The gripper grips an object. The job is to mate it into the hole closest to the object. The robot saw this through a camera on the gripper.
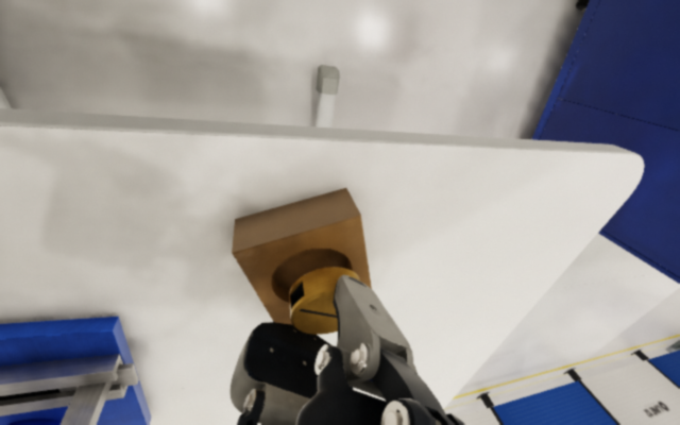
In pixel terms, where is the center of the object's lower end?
(325, 289)

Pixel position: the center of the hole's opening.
(313, 278)

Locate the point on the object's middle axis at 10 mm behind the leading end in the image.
(328, 305)

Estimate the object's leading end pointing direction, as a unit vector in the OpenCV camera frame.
[-0.21, -0.63, 0.75]

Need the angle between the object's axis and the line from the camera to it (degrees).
56°

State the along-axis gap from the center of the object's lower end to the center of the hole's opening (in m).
0.006 m

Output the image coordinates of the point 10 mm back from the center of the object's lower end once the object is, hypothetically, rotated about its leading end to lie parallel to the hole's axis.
(329, 304)

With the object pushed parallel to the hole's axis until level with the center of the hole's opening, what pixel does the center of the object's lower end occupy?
(323, 280)

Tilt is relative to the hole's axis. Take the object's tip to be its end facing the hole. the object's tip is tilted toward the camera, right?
yes

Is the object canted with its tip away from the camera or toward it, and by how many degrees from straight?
Tip toward the camera, 3°

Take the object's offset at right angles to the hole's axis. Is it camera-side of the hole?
No.

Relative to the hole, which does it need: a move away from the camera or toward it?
toward

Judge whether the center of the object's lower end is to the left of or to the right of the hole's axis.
right

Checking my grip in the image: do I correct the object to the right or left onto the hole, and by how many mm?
Left, 5 mm

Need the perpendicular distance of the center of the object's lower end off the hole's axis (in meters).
0.006 m
